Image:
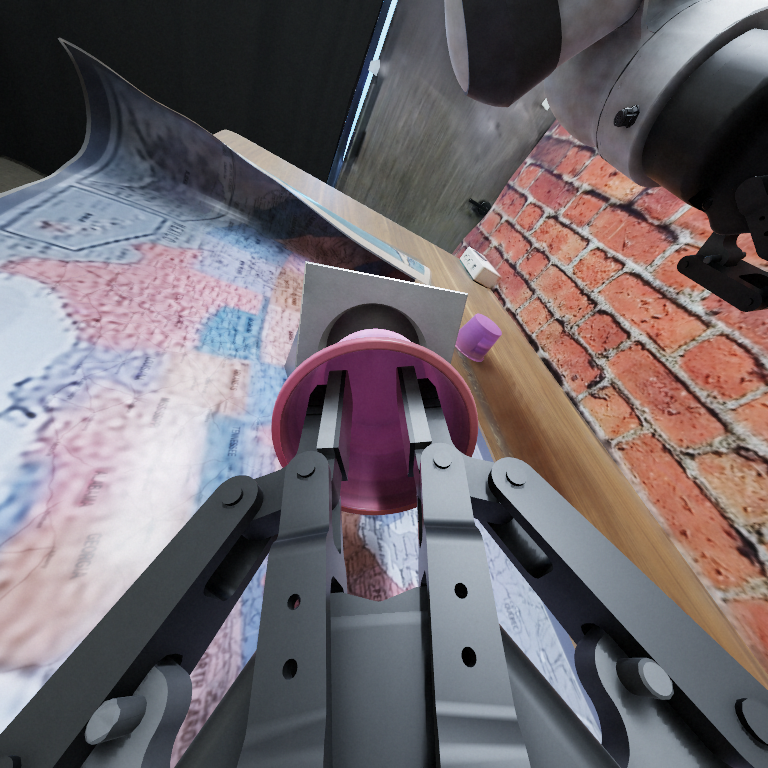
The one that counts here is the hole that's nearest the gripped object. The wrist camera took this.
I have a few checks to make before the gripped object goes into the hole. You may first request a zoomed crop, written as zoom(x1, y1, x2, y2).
zoom(300, 220, 520, 440)
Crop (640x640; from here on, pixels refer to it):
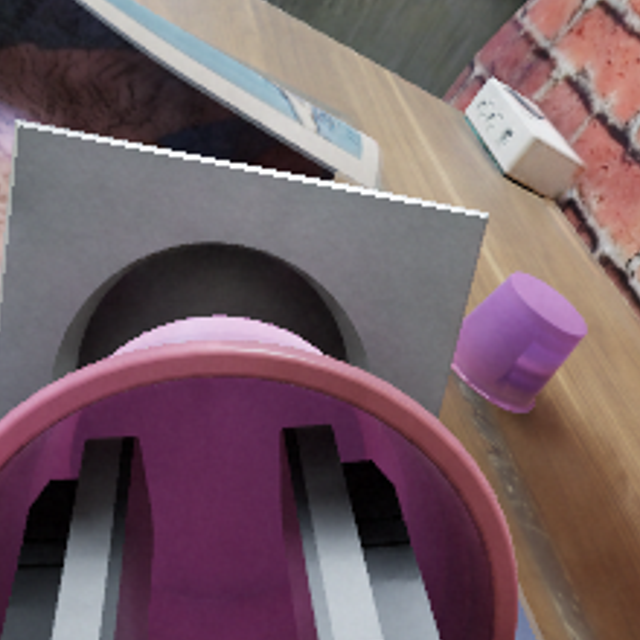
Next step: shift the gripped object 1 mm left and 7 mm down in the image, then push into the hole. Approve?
Not yet. That move goes the wrong way. Tilt the gripped object's rear end 7° up in the image, pivoting on its leading end. Shift the gripped object 1 mm left and 7 mm up in the image. Then guide it straight in.
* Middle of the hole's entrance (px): (212,410)
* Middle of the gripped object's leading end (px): (219,470)
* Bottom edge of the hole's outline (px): (214,561)
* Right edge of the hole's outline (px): (373,409)
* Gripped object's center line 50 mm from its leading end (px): (221,627)
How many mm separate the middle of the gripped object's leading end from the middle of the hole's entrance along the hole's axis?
Hard to tell when looking along the axis: probably 16 to 33 mm. A look from the side would settle it.
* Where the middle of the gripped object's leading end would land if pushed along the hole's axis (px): (218,442)
